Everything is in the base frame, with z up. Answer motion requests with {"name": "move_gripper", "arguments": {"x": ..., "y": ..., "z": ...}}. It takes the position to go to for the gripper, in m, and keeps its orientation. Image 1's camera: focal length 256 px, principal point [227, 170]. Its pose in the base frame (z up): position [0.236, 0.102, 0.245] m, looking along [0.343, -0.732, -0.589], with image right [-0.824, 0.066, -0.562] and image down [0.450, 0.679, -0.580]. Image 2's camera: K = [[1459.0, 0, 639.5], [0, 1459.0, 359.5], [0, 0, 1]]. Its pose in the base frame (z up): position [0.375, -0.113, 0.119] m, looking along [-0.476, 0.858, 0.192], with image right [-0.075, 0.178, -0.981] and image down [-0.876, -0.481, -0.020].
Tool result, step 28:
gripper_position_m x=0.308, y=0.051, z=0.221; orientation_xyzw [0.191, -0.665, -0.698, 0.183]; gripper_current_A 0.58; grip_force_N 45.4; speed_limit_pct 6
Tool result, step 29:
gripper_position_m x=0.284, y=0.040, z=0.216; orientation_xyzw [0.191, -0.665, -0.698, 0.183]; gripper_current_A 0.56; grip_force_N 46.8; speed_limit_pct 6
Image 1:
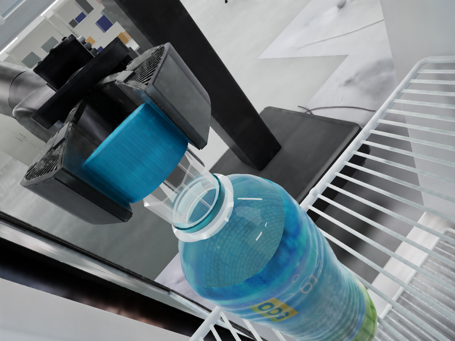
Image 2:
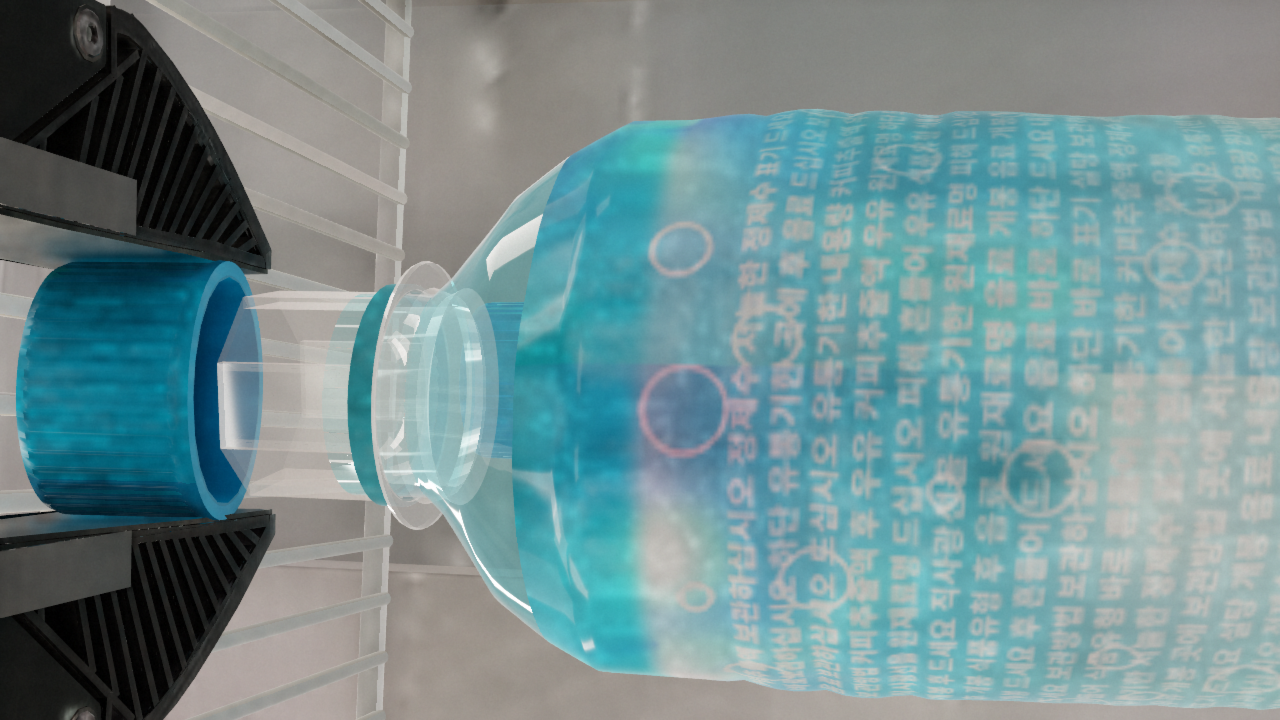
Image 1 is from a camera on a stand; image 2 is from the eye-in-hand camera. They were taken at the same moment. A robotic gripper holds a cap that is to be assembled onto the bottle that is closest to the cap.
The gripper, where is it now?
x=0.284, y=0.040, z=0.216
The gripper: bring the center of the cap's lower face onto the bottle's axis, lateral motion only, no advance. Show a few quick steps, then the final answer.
Now at x=0.284, y=0.040, z=0.216
Move by x=-0.002, y=0.003, z=0.000
x: 0.284 - 0.002 = 0.282
y: 0.040 + 0.003 = 0.043
z: 0.216 + 0.000 = 0.216
Answer: {"name": "move_gripper", "arguments": {"x": 0.282, "y": 0.043, "z": 0.216}}
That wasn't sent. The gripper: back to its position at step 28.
{"name": "move_gripper", "arguments": {"x": 0.308, "y": 0.051, "z": 0.221}}
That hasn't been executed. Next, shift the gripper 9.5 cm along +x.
{"name": "move_gripper", "arguments": {"x": 0.379, "y": 0.040, "z": 0.216}}
